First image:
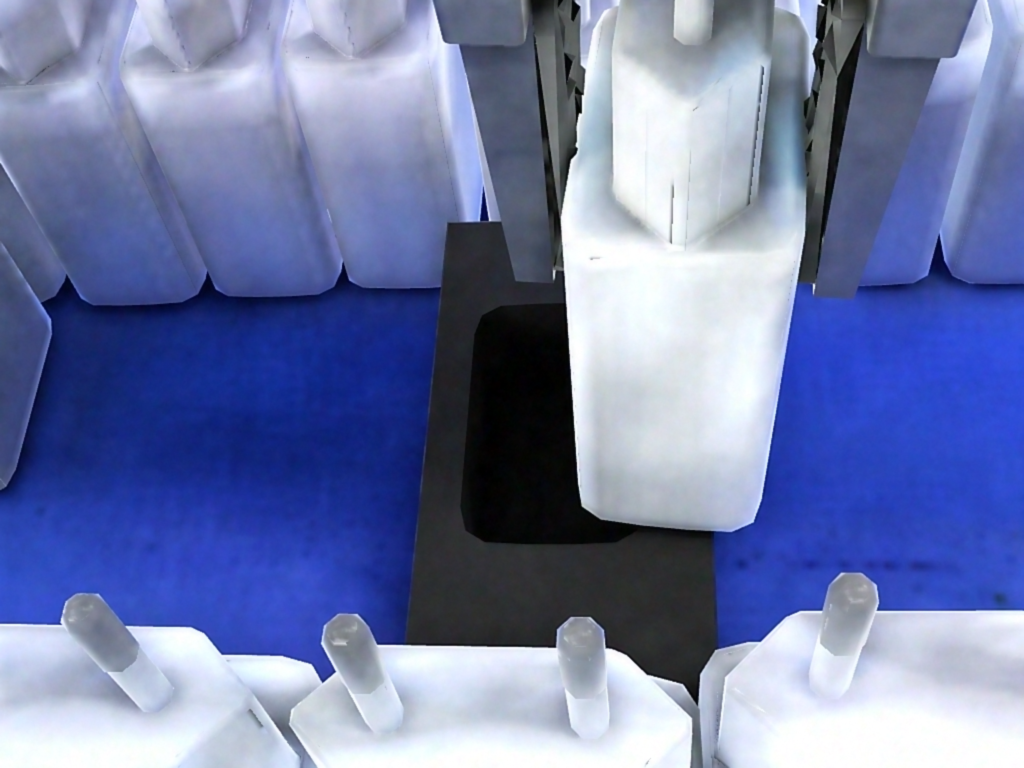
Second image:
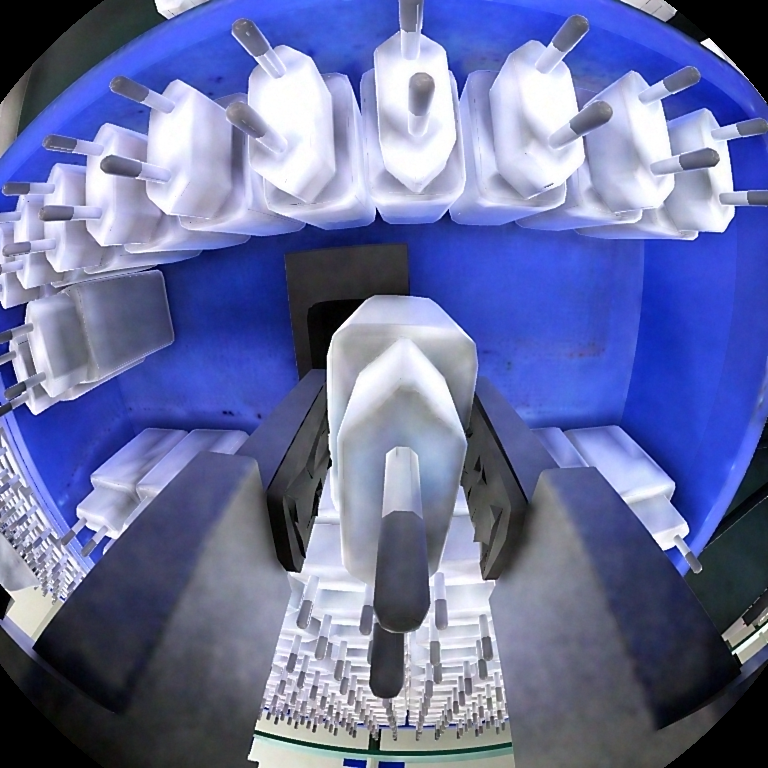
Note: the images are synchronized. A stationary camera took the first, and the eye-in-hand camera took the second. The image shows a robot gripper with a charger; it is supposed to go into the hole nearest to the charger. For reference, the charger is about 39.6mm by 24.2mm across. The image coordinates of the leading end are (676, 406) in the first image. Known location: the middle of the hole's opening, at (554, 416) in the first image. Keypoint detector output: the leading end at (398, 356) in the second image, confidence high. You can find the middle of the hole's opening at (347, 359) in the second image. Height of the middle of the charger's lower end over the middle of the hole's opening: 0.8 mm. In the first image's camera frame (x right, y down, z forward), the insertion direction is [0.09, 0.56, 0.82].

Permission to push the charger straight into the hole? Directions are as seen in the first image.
No. Roll the charger 6° counterclockwise, as seen from its tail end. Move the charger 17.1 mm left. Then guide it straight in.
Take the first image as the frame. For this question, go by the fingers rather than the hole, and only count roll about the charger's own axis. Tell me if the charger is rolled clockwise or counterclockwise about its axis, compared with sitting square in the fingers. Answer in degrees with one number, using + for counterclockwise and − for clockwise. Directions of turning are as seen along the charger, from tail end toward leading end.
-1
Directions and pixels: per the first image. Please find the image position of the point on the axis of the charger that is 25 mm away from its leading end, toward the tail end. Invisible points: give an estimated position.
(682, 293)
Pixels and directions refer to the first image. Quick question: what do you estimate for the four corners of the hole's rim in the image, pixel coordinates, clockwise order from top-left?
(476, 304), (642, 301), (644, 544), (457, 544)
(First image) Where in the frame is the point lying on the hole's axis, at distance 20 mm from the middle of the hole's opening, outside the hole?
(544, 332)
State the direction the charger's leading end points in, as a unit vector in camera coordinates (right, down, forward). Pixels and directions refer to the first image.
[0.07, 0.57, 0.82]
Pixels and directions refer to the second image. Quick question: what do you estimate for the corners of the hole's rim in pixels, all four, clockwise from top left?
(305, 302), (381, 297), (387, 413), (318, 414)
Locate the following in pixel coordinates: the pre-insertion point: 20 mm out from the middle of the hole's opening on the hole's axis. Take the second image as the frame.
(335, 381)
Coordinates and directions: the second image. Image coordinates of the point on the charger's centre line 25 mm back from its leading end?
(398, 382)
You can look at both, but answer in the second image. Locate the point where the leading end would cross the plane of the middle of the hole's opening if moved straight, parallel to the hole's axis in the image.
(398, 355)
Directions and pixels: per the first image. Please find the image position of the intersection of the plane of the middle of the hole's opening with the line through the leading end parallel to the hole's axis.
(676, 410)
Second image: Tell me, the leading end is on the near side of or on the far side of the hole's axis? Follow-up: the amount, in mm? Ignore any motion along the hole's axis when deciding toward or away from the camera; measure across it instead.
Near side, 6.9 mm
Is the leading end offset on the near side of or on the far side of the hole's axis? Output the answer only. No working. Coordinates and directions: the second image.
Near side
